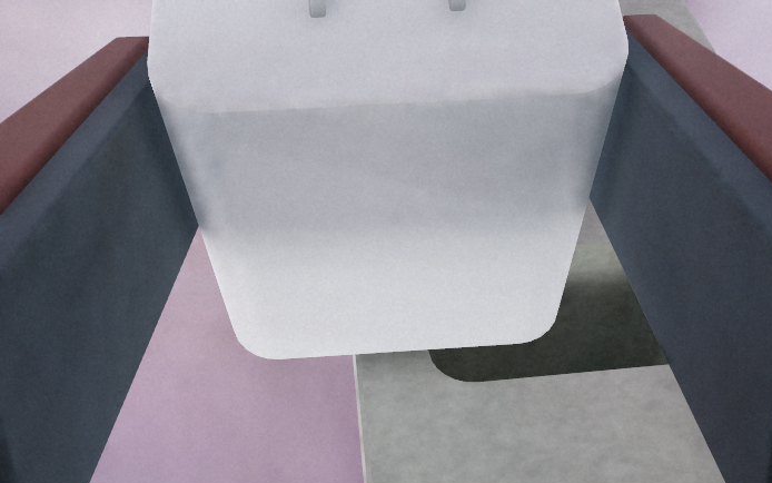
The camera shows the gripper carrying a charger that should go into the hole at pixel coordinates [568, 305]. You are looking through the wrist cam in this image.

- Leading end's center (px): [393, 272]
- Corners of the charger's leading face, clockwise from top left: [236, 205], [537, 188], [563, 344], [233, 365]
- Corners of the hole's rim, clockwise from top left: [413, 257], [683, 235], [739, 357], [434, 386]
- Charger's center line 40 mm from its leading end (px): [388, 72]
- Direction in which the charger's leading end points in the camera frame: [-0.02, 0.51, 0.86]
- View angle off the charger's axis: 30.5°
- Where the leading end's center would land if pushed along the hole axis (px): [395, 334]
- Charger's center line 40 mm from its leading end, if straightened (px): [387, 9]
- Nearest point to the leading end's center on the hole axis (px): [577, 243]
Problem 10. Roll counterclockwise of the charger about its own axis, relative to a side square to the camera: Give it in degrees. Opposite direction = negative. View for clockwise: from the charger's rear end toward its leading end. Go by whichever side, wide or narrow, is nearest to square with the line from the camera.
+2.2
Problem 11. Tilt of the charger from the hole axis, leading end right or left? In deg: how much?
Left, 1.9°
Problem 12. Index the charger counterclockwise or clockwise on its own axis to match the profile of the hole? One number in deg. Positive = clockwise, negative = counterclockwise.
-2.3
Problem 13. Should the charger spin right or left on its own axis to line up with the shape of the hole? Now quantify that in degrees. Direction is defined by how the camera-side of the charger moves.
Right, 2.3°
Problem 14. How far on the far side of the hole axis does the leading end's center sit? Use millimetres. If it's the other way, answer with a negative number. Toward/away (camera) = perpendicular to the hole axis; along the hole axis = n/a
-8.1
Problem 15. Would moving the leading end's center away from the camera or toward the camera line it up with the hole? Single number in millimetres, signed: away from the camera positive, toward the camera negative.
+8.1
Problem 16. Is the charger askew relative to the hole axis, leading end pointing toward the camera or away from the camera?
Away
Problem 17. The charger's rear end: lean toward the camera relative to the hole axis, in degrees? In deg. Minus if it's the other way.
+14.7
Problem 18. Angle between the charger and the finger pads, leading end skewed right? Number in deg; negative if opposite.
-1.5
